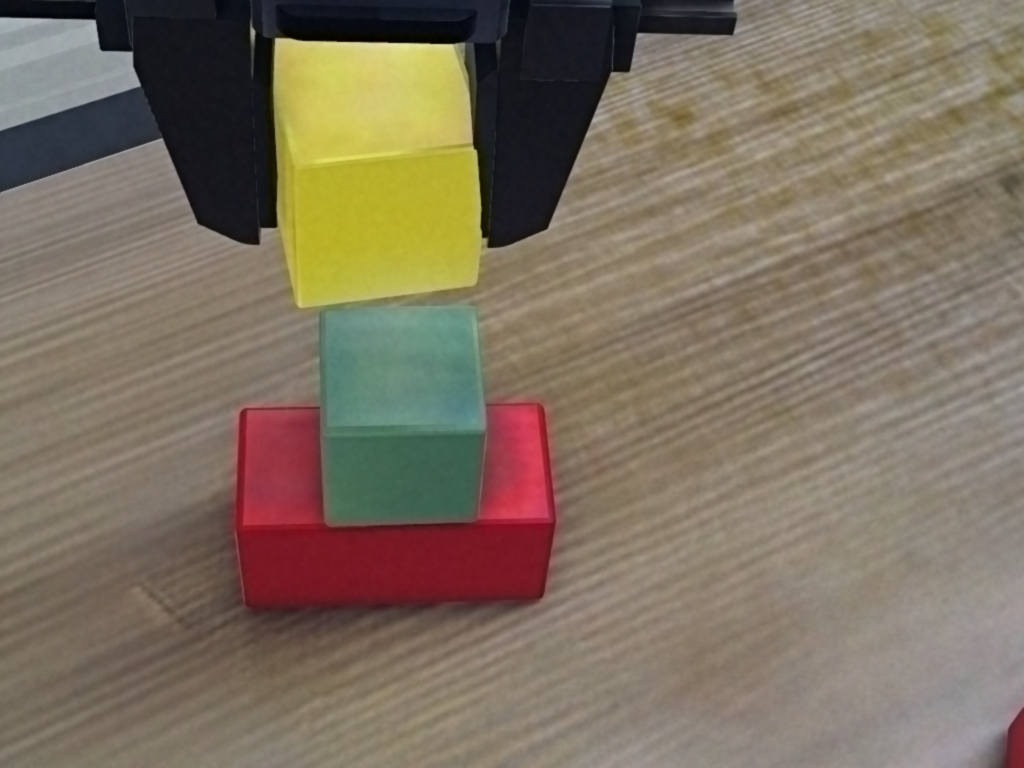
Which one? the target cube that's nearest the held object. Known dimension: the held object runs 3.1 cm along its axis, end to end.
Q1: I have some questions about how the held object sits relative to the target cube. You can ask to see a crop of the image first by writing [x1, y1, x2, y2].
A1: [140, 0, 770, 630]
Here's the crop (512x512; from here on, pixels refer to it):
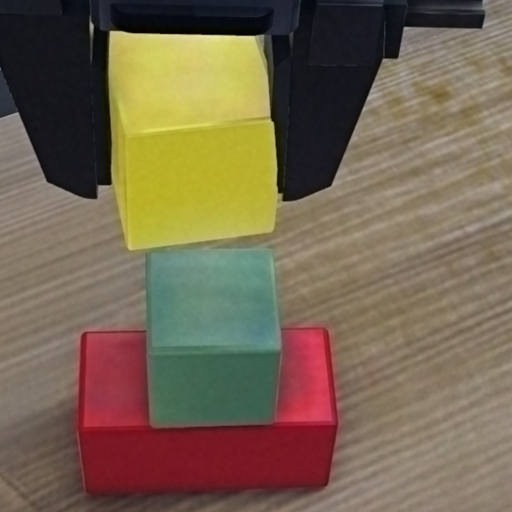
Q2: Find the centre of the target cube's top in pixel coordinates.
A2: (212, 297)
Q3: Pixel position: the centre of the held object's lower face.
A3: (187, 188)
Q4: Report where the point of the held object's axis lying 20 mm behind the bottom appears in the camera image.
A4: (189, 114)
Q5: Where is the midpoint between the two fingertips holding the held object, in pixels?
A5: (187, 157)
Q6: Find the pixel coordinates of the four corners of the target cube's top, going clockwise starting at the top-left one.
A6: (145, 247), (274, 245), (283, 349), (146, 353)
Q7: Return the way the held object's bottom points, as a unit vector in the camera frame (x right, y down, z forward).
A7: [-0.09, 0.61, 0.79]
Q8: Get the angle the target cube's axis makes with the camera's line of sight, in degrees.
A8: 38
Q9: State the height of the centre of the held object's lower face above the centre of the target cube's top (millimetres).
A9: 33.4
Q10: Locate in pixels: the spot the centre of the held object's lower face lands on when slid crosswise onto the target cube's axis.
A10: (214, 192)
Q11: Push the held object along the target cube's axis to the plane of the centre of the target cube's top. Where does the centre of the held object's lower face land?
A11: (188, 293)
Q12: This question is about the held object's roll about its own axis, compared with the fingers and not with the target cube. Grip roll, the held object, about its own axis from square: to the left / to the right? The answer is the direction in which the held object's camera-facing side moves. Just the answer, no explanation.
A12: right
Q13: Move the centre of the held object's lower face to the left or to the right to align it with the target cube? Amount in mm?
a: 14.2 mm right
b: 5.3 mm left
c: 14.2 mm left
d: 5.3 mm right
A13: d
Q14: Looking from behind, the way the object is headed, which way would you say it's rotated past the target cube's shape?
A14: Counterclockwise.
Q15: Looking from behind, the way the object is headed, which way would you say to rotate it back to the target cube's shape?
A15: Clockwise.
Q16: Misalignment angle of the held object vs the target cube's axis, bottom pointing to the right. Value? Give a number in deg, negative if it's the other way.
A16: -1
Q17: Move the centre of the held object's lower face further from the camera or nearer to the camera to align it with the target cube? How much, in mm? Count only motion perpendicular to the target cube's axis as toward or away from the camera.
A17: 0.9 mm nearer
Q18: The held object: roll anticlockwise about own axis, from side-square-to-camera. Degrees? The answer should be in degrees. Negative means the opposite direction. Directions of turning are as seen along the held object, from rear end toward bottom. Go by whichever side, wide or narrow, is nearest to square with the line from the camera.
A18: 12
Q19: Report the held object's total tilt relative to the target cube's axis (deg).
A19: 1
